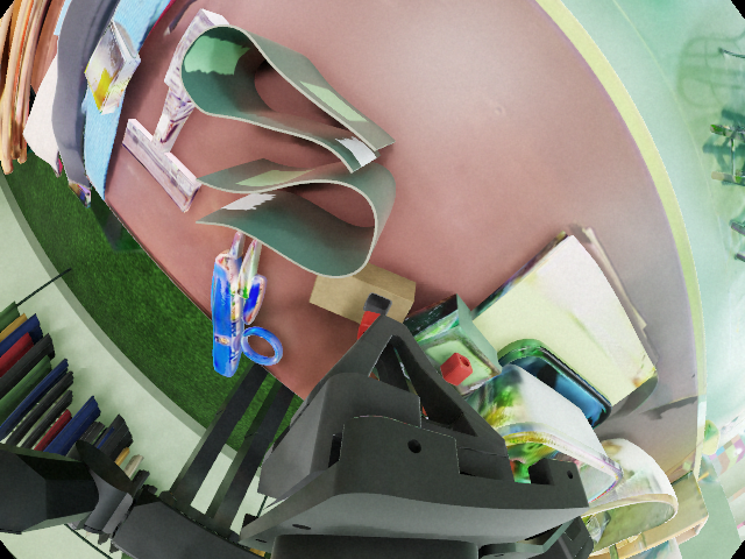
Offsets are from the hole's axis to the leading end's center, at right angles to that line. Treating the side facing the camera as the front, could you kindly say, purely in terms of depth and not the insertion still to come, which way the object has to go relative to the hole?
Toward the front
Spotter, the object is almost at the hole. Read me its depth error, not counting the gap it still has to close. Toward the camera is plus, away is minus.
-3.9 mm
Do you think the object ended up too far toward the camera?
No
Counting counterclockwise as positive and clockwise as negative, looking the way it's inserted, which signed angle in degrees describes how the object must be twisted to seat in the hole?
-9.8°
